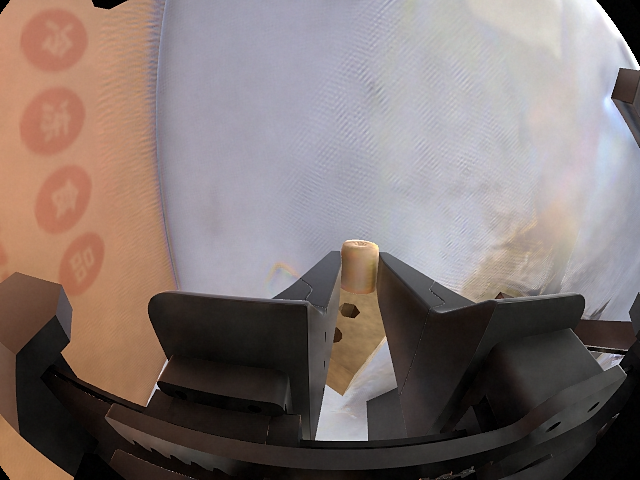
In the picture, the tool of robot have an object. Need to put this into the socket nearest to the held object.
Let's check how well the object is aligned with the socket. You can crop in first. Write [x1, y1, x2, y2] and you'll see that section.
[230, 180, 430, 380]
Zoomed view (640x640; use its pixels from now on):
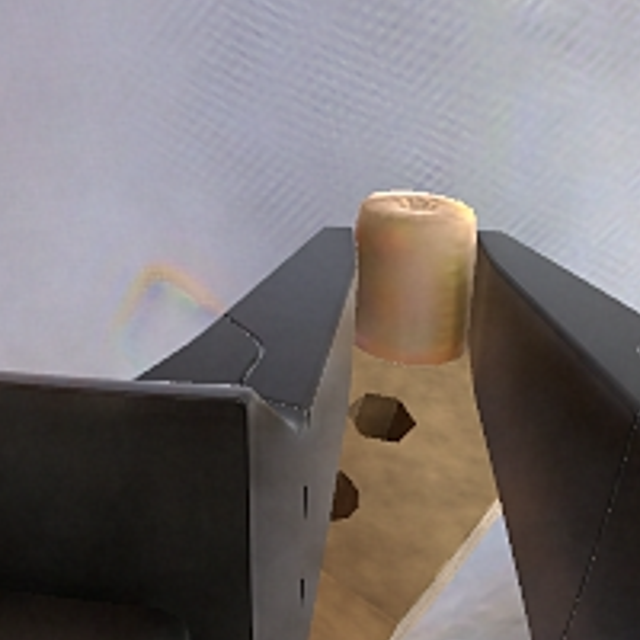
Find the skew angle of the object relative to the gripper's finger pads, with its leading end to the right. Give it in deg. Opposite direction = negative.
0
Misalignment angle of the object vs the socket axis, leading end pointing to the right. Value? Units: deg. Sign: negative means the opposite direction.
+12
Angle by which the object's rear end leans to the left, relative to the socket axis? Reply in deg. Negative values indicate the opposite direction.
+12
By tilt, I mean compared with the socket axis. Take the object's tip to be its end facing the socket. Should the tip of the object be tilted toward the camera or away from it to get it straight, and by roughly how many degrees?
Away from the camera, 7°
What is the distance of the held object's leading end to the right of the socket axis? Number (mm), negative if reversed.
+7.1
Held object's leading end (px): (406, 342)
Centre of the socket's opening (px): (308, 485)
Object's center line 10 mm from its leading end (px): (412, 275)
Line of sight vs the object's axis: 59 degrees
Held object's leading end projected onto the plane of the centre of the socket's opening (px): (348, 505)
